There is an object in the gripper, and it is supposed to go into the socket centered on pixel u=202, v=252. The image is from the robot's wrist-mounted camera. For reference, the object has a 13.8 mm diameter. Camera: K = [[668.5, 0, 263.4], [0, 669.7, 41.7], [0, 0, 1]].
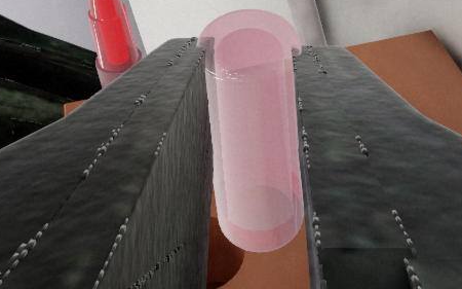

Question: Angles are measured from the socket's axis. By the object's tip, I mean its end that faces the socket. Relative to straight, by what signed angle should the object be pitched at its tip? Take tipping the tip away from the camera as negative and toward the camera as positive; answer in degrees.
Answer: +4°
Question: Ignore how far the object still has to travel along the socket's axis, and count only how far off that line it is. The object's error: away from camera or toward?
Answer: Toward the camera.
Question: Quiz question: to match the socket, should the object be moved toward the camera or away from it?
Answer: Away from it
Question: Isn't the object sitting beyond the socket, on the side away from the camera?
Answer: No
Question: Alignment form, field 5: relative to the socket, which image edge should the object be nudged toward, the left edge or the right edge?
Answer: Left edge
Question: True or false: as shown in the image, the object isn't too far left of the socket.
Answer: True
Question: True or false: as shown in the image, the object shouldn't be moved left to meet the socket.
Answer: False
